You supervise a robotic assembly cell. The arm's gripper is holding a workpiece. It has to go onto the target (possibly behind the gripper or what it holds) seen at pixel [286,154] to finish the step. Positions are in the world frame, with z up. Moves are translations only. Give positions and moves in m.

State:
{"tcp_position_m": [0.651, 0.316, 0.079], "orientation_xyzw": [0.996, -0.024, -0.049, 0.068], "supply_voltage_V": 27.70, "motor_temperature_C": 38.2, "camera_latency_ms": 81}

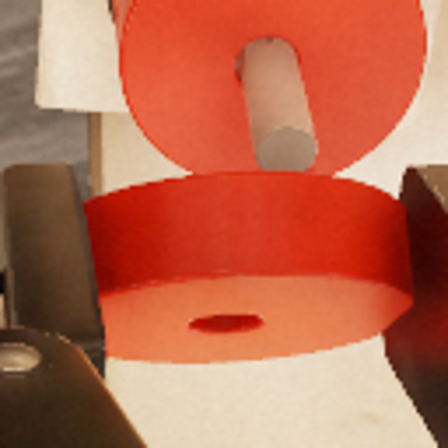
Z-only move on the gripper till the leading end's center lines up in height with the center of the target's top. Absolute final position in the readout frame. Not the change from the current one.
[0.651, 0.316, 0.066]
